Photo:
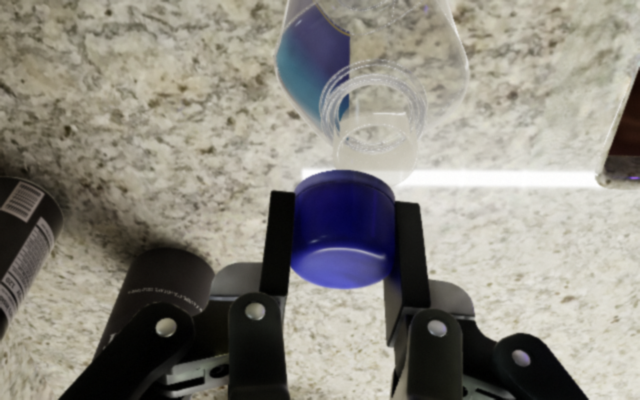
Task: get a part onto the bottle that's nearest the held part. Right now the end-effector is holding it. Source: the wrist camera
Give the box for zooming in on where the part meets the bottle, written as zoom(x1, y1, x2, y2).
zoom(160, 30, 410, 280)
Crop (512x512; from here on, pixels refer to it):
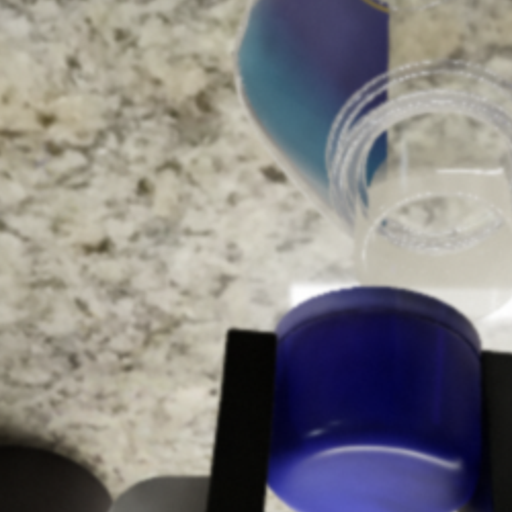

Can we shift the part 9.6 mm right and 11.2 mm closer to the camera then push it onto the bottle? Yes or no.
No. Tilt the part's back end 15 degrees closer to the camera, pivoting on its leading end. Then make that move, and guide it straight on.
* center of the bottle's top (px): (441, 259)
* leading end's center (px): (376, 349)
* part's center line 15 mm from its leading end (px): (373, 437)
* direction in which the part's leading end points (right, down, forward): [0.05, -0.82, 0.57]
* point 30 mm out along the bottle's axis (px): (448, 403)
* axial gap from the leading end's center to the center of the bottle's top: 6.4 mm
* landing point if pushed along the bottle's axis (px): (376, 321)
